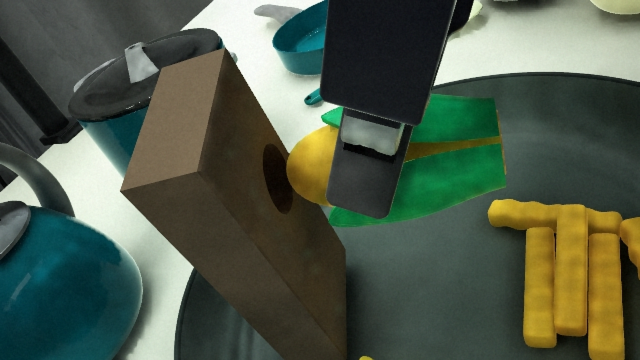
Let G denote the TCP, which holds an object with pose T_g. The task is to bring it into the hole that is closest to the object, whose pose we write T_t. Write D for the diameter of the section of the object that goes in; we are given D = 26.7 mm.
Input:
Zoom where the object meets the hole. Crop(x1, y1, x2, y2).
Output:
crop(200, 0, 540, 340)
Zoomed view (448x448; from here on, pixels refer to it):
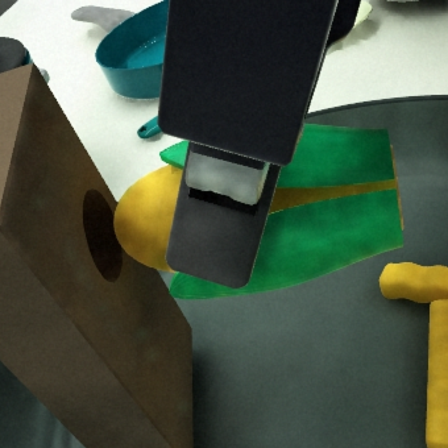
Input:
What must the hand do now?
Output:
Tilt the object's rear end 3° toward the top of the picture, pivoting on its leading end. Shift the object 1 mm toward the bottom of the picture and 4 mm to the near side. Then push it straight in.
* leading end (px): (116, 228)
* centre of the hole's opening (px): (103, 235)
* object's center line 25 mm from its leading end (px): (199, 214)
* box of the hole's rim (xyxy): [82, 189, 122, 282]
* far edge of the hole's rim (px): (118, 231)
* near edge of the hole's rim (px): (86, 239)
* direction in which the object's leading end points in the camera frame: [-0.94, 0.16, 0.30]
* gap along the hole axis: 3 mm
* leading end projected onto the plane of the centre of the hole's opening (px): (106, 231)
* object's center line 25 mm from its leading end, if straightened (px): (198, 208)
